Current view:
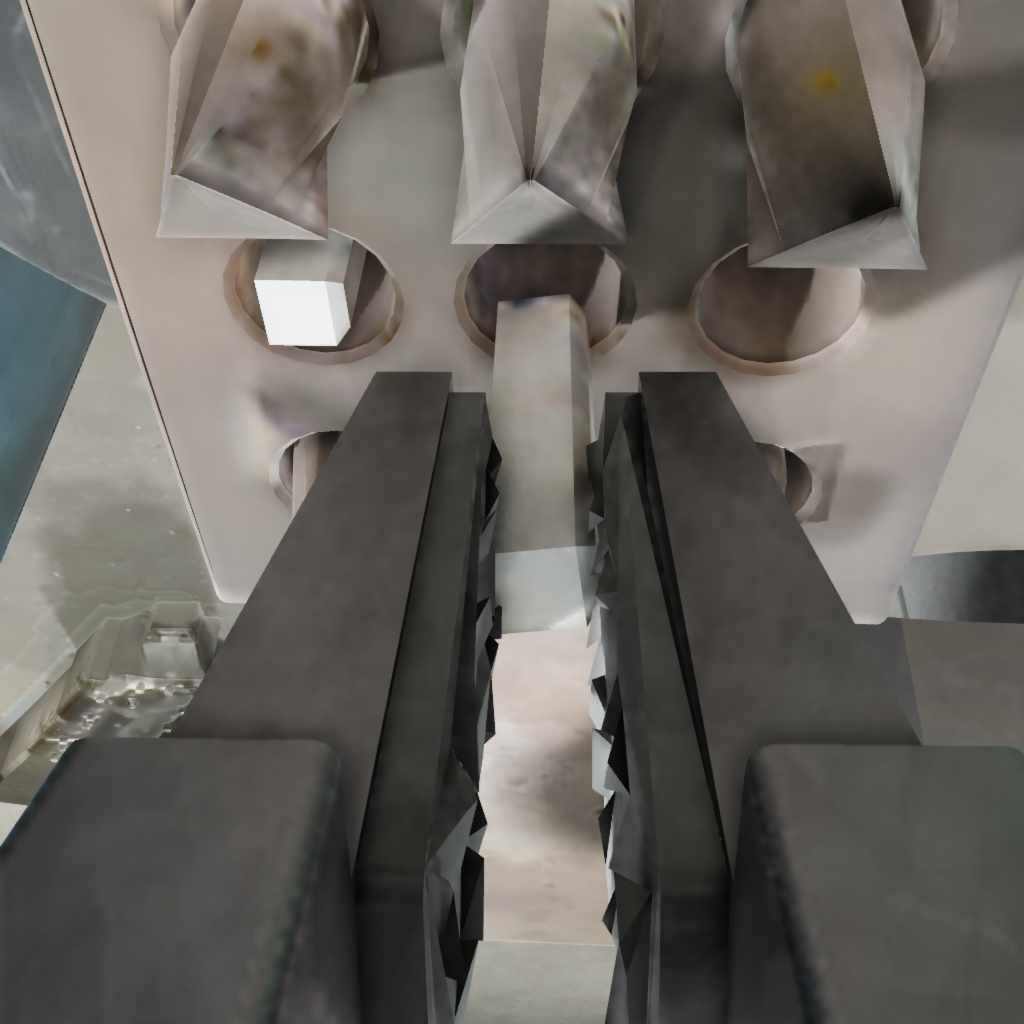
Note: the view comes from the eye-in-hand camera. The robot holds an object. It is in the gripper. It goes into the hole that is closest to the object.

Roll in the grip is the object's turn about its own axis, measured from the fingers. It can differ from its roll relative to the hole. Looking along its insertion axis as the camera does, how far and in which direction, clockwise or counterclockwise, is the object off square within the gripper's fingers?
It's 7° counterclockwise off square in the fingers.
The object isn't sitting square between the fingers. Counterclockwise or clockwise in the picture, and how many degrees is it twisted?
Counterclockwise, 7°
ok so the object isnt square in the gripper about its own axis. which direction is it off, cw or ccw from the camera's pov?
ccw
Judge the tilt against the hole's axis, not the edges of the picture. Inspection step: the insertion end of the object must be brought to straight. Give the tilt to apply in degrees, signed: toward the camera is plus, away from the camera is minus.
10°
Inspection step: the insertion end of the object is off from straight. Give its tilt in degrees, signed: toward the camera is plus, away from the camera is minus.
-10°
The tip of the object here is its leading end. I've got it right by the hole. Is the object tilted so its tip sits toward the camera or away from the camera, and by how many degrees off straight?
Tip away from the camera, 10°
